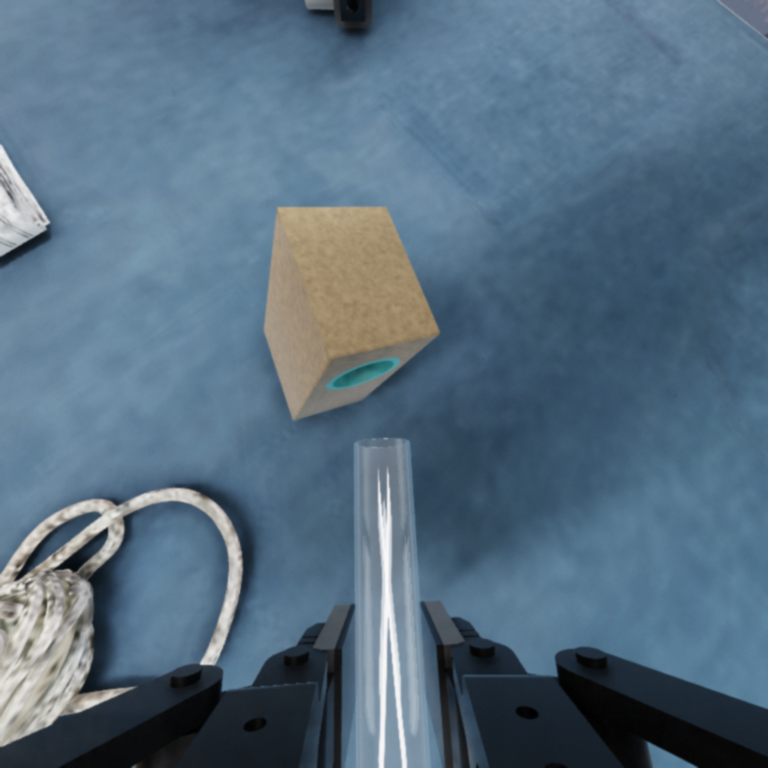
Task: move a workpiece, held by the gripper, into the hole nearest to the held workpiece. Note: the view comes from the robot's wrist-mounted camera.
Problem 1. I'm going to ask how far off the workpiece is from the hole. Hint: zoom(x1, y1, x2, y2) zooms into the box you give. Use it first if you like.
zoom(300, 250, 700, 650)
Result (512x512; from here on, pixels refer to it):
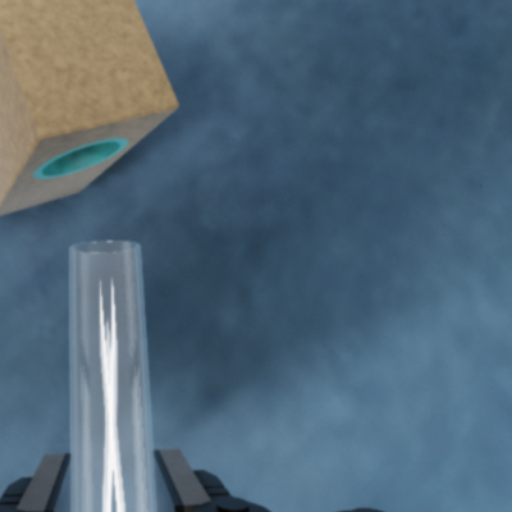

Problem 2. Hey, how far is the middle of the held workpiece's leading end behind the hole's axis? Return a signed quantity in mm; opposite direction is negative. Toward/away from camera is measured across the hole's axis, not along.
13

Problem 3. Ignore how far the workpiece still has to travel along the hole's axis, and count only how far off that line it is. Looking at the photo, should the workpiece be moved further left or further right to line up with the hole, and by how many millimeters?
Further right, 2 mm

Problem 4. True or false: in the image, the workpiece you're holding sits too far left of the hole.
True

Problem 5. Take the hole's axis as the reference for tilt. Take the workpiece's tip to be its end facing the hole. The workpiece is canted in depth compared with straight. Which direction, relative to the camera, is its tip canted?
Away from the camera

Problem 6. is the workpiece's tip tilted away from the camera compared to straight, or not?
yes
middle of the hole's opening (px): (81, 159)
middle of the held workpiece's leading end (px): (104, 246)
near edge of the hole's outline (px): (78, 149)
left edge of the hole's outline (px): (42, 174)
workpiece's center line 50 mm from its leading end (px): (112, 458)
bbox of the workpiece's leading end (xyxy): [69, 239, 140, 252]
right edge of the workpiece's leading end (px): (140, 244)
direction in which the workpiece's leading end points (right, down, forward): [-0.04, -0.94, 0.34]
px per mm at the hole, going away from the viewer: 0.9
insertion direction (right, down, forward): [-0.35, -0.92, 0.17]

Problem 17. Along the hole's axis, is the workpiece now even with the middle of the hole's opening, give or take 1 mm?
no
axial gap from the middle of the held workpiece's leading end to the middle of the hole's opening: 22 mm
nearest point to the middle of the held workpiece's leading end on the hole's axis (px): (112, 242)
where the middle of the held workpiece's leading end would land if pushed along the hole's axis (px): (77, 172)
